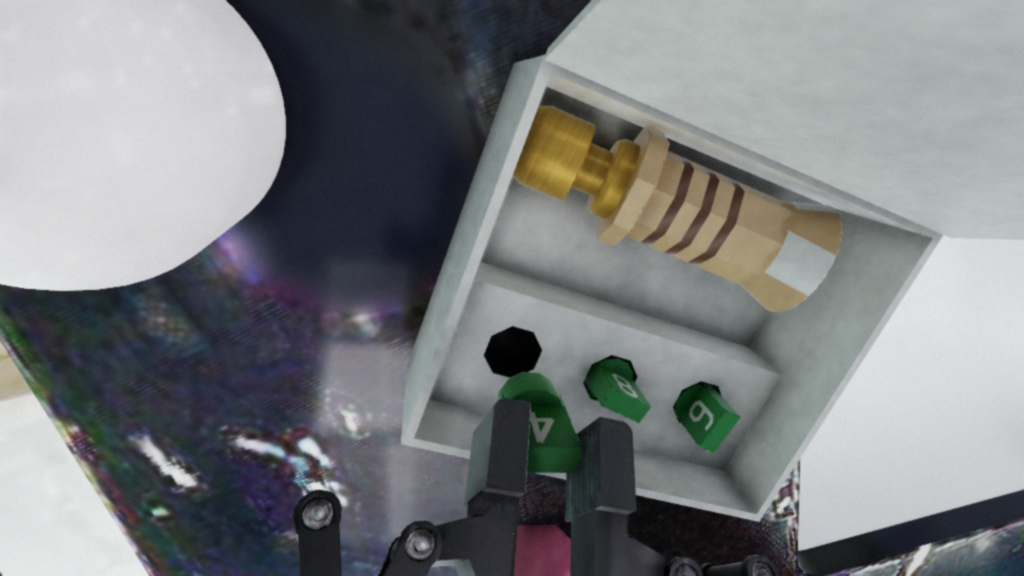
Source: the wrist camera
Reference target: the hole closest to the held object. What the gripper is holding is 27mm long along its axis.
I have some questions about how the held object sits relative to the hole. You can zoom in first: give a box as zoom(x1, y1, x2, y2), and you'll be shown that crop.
zoom(400, 240, 650, 490)
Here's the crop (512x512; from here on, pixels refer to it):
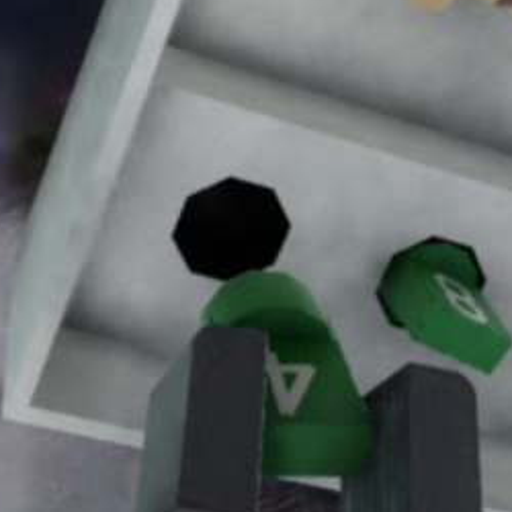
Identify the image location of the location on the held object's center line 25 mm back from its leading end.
(294, 439)
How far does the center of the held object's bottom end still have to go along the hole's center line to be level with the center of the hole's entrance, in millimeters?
31.6 mm
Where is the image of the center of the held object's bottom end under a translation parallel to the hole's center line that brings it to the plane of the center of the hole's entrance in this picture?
(224, 208)
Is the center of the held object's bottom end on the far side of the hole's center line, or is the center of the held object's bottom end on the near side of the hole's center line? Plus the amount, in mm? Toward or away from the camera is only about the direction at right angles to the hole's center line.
Near side, 4.2 mm
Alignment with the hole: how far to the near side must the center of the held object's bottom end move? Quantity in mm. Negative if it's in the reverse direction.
-4.2
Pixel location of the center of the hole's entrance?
(232, 231)
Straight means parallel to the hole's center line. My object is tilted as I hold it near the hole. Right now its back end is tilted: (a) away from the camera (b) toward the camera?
b
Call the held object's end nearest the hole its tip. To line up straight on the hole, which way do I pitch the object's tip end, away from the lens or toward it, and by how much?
Toward the lens, 2°
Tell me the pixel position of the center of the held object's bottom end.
(258, 318)
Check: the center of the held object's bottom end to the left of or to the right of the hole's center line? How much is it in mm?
Left, 0.1 mm
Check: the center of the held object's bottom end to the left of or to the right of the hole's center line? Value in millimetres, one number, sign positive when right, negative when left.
-0.1
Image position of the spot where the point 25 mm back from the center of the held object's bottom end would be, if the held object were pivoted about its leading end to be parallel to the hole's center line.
(298, 443)
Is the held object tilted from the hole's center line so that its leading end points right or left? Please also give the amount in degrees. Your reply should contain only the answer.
0 degrees
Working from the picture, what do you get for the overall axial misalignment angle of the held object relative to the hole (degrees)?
2 degrees
